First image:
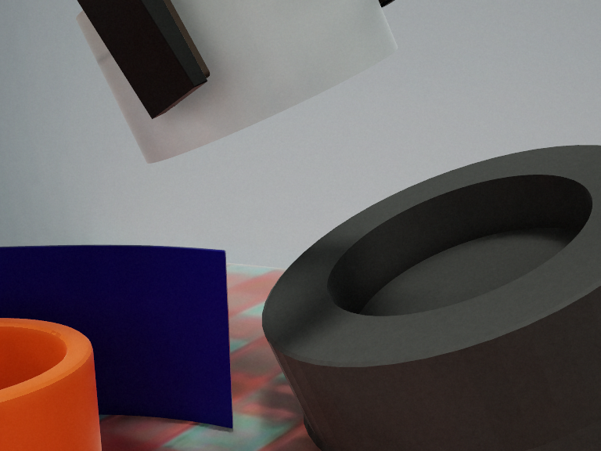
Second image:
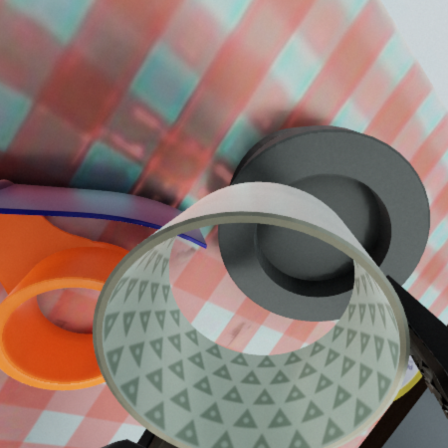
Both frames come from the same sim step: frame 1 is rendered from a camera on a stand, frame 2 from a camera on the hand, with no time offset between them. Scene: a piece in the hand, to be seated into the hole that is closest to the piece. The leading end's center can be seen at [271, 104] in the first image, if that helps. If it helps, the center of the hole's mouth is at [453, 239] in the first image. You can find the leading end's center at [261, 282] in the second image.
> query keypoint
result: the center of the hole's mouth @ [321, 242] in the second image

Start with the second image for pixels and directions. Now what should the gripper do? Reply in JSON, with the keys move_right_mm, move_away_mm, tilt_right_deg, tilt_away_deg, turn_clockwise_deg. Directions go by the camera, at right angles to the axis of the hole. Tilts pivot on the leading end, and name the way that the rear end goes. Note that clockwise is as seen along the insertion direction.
{"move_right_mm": 31.7, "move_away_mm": 15.2, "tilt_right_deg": -1, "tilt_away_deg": 6, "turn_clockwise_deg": 0}
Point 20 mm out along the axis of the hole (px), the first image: [430, 181]
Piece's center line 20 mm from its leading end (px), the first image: [242, 40]
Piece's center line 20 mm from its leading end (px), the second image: [257, 310]
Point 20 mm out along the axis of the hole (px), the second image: [326, 258]
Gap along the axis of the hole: 59 mm
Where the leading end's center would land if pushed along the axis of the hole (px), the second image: [267, 225]
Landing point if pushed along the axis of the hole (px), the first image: [347, 275]
